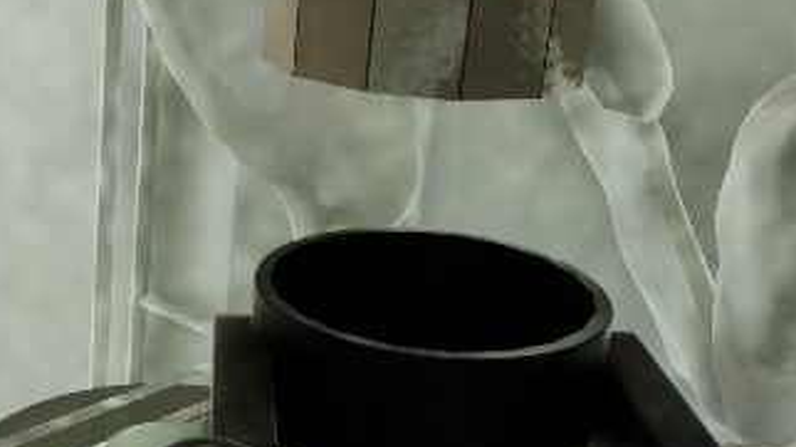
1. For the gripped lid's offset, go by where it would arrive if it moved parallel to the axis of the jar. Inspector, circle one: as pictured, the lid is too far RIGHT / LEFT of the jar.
Right
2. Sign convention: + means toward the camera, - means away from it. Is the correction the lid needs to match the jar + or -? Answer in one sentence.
The correction is -.
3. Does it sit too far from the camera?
No.
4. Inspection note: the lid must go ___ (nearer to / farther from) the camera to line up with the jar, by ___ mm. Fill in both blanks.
Farther from, 5 mm
